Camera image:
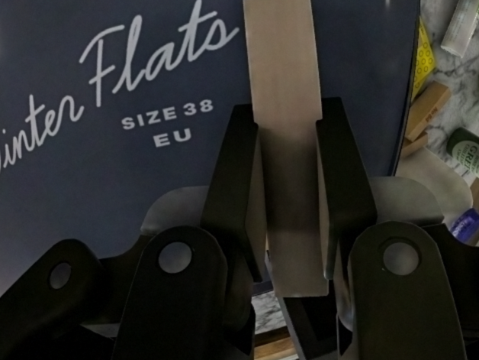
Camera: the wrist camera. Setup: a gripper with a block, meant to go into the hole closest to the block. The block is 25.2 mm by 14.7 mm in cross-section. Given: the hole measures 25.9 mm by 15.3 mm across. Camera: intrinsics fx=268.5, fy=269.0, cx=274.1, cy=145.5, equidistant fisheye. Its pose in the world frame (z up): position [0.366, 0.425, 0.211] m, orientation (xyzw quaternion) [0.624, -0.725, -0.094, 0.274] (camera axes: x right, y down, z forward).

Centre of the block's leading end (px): [302, 271]
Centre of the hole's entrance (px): [324, 307]
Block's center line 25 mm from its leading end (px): [297, 197]
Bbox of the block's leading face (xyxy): [274, 248, 328, 298]
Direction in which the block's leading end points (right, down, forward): [0.09, 0.98, 0.17]
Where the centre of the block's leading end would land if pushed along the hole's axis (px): [301, 309]
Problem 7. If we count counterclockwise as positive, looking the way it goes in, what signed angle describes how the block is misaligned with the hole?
-20°
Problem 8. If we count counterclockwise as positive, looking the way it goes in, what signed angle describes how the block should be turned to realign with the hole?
20°
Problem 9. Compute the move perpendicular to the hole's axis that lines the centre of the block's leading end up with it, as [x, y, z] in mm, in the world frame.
[0.0, -8.9, 2.4]
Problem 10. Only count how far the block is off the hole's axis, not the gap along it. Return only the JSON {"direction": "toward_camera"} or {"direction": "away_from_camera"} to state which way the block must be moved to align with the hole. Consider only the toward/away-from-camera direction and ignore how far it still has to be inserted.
{"direction": "away_from_camera"}
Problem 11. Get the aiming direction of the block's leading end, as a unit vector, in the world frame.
[-0.93, 0.08, 0.36]
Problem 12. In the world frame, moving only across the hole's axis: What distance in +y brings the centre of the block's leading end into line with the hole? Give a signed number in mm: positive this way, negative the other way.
-8.9
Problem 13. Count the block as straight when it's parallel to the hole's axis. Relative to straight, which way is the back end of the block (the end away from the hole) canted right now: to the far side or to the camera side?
Far side
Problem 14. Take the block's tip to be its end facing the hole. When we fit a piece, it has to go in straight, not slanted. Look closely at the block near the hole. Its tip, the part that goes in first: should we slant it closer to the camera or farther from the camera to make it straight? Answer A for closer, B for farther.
B
